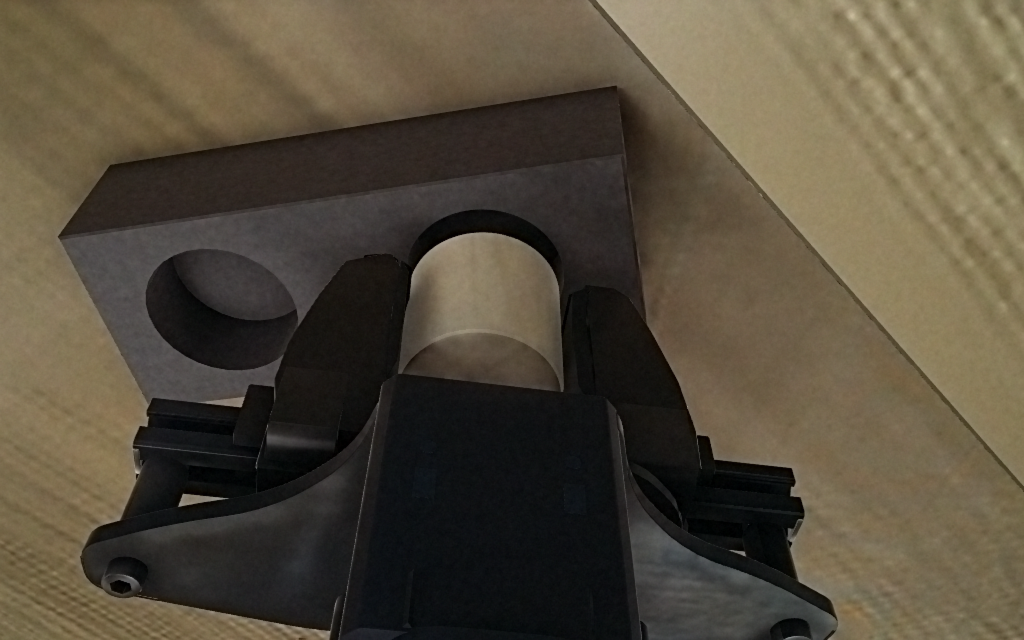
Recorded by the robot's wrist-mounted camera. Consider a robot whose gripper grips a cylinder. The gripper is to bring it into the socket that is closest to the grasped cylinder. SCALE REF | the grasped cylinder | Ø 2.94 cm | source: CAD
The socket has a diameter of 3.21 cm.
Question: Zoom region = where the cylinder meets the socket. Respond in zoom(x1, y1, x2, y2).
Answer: zoom(340, 110, 630, 400)
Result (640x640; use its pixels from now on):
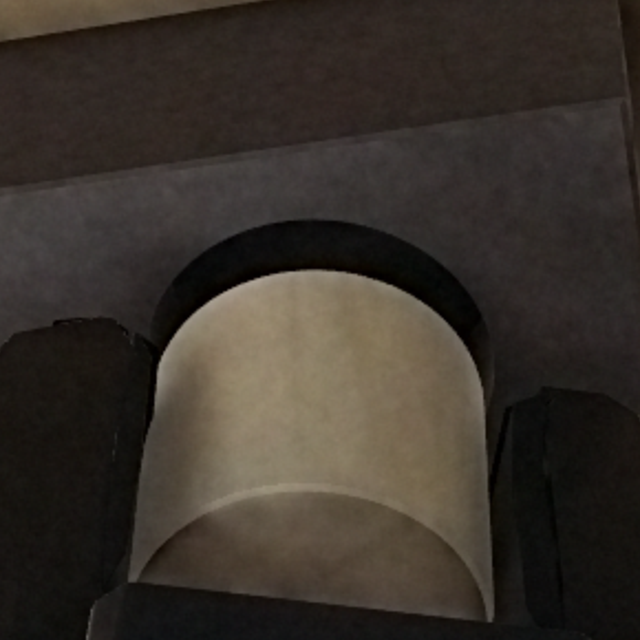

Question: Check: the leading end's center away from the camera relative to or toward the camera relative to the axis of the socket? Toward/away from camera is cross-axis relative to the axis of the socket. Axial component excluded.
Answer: toward

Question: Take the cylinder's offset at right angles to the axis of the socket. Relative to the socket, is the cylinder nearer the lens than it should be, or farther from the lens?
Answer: Nearer

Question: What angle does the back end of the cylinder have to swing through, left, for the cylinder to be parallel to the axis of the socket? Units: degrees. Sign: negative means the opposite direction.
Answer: 2

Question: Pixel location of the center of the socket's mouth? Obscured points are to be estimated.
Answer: (319, 369)

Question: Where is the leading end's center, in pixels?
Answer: (318, 407)

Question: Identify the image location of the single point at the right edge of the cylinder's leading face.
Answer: (482, 421)

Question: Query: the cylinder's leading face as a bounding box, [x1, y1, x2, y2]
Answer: [153, 267, 483, 535]

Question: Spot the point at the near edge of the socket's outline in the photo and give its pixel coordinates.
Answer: (335, 220)

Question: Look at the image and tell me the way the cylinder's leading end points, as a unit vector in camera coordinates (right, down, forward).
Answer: [0.01, -0.61, 0.79]

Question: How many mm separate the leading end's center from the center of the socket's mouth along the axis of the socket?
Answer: 8.2 mm

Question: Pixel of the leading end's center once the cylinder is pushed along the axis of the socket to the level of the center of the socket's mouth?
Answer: (323, 355)

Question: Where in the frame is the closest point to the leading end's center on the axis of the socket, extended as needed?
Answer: (314, 422)
